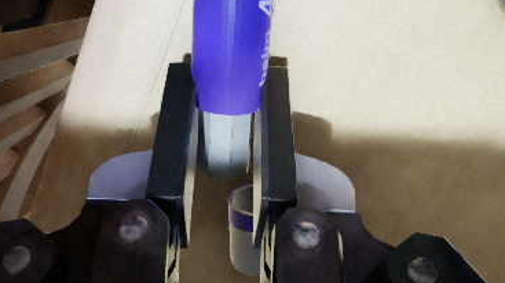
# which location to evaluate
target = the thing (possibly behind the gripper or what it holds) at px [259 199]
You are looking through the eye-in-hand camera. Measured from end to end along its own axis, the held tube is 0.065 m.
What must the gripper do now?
Swing the held tube's rear end 5° left and 2° to the far side, pivoting on its leading end. Move the held tube 9.6 mm right and 9.8 mm to the far side. Then slide it straight in.
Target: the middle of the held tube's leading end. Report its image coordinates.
[223, 167]
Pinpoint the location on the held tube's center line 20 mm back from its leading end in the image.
[227, 93]
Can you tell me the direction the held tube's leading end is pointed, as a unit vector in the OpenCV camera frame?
[-0.07, 0.94, 0.34]
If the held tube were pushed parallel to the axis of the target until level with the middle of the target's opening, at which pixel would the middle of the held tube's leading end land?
[224, 218]
